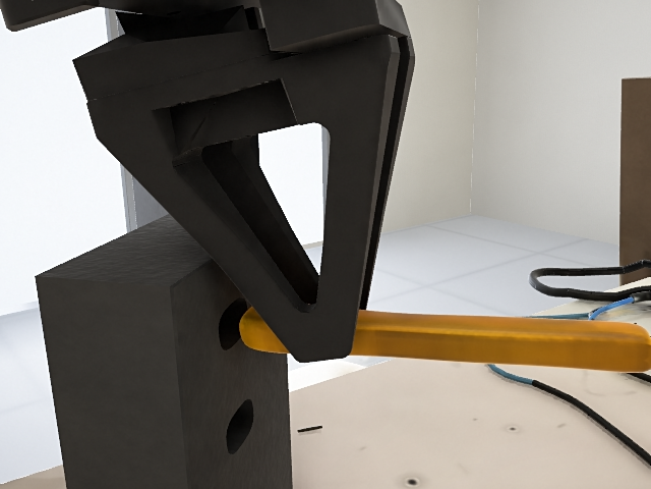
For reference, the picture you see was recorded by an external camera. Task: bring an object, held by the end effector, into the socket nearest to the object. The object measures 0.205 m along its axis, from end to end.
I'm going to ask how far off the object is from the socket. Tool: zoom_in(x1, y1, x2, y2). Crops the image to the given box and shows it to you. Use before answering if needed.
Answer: zoom_in(200, 119, 570, 489)
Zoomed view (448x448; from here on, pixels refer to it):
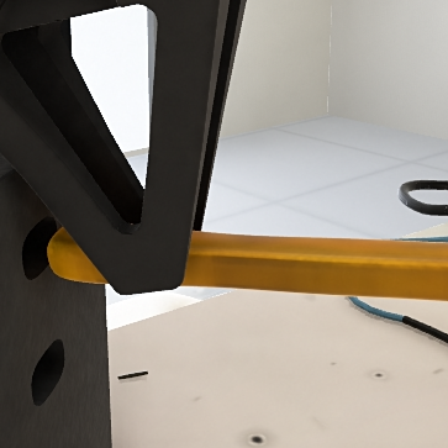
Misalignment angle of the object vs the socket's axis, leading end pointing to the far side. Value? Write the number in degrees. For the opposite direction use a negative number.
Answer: -3
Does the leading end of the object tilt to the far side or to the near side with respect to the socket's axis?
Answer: Near side
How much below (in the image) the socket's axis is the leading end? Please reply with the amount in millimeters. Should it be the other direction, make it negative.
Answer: -0.1
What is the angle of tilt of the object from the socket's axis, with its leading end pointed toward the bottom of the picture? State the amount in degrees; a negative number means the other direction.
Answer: 1
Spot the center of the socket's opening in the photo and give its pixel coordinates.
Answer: [40, 247]
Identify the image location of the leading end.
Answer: [53, 247]
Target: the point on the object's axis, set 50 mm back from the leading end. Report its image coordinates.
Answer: [276, 262]
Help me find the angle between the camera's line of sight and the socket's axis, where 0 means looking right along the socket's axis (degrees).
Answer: 67°
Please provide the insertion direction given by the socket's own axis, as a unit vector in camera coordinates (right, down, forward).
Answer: [-0.96, -0.05, 0.26]
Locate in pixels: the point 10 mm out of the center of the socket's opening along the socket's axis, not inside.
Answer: [82, 250]
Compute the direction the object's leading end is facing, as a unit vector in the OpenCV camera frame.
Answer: [-0.98, -0.04, 0.21]
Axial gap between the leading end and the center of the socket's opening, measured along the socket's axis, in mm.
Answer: 2.7 mm
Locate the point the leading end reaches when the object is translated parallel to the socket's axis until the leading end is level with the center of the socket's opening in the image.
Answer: [41, 246]
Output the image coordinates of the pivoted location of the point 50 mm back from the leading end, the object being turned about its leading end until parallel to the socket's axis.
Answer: [275, 268]
